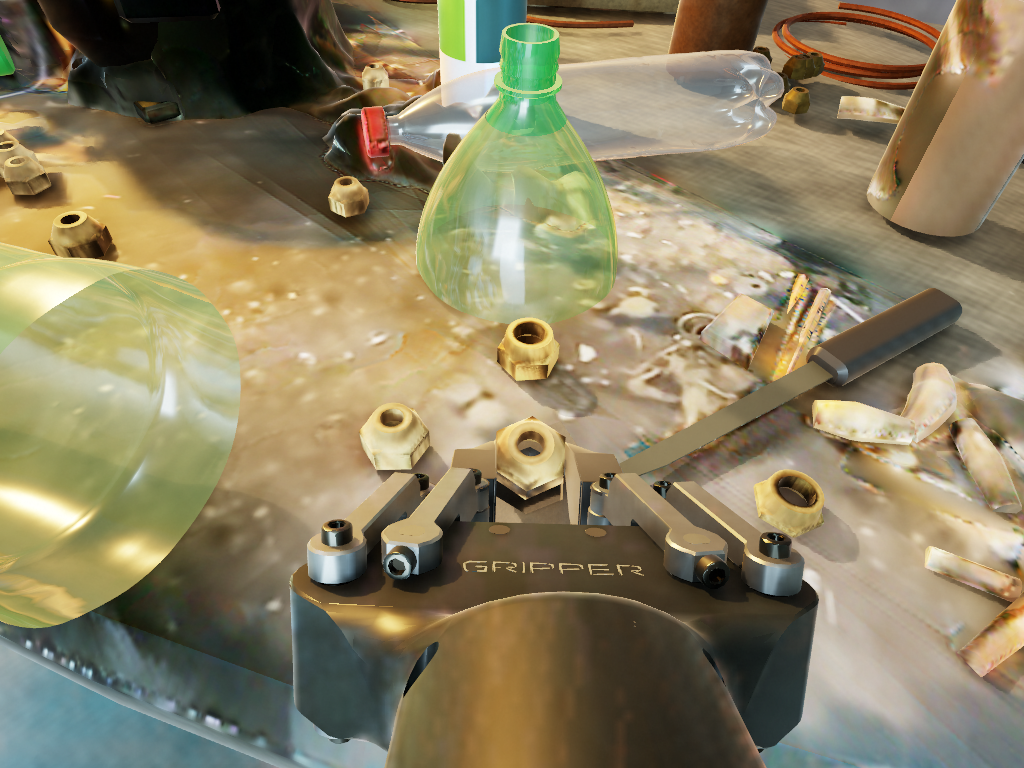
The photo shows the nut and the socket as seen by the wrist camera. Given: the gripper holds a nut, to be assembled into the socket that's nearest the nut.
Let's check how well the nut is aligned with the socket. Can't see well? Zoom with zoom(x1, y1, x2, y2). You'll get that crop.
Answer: zoom(460, 410, 600, 550)
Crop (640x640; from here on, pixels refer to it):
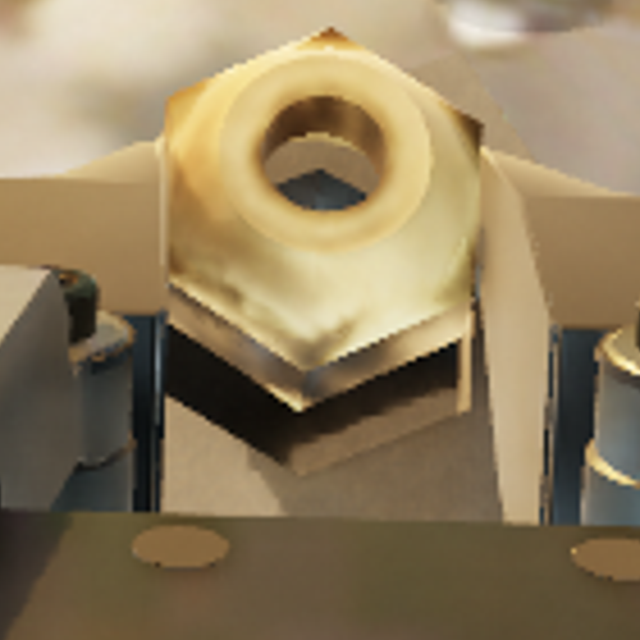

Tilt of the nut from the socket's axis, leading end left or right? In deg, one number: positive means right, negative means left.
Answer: -1

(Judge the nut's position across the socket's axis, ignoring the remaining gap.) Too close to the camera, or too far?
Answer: Too far.

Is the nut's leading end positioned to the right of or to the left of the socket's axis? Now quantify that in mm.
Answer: Left, 0.4 mm

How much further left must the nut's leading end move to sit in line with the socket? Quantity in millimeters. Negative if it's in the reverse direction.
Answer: -0.4

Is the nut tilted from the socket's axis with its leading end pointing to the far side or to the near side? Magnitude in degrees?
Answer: Far side, 16°
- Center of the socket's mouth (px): (310, 315)
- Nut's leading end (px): (311, 242)
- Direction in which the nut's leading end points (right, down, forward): [-0.03, 0.46, 0.89]
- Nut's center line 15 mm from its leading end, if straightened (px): (322, 122)
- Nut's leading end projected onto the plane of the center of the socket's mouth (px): (307, 285)
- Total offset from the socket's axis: 2.9 mm
